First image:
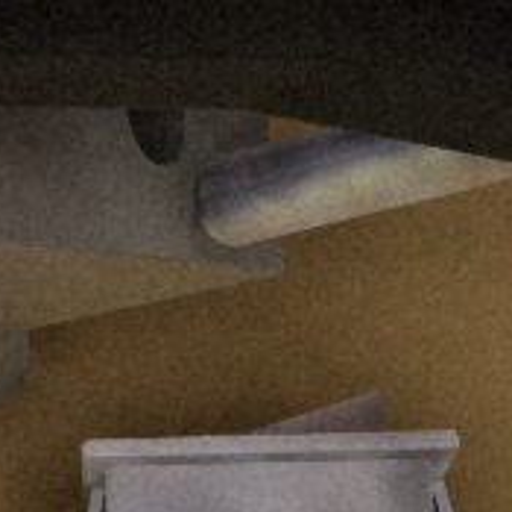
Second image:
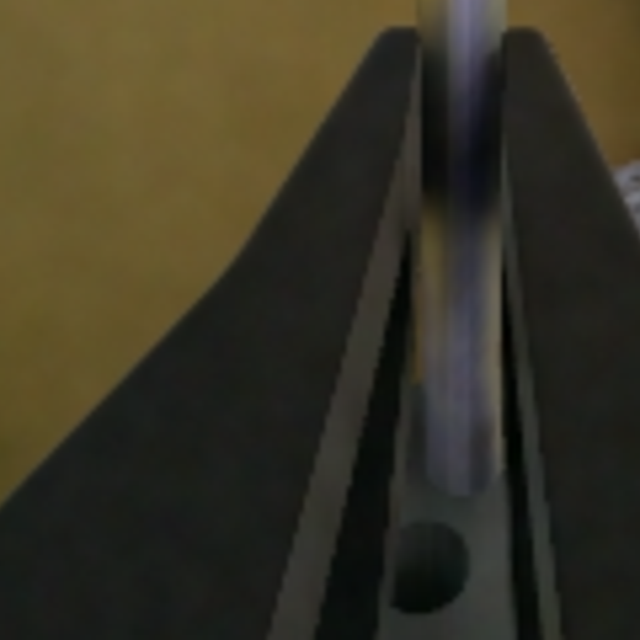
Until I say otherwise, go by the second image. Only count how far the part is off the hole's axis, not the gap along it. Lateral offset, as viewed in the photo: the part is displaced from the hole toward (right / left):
Right

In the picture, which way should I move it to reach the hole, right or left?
left

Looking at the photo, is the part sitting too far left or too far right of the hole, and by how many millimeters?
Too far right, 3.6 mm

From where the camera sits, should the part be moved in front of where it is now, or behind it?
in front

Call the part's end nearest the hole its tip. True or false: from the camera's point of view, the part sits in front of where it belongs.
False

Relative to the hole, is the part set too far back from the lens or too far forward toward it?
Too far back from the lens, 8.6 mm.
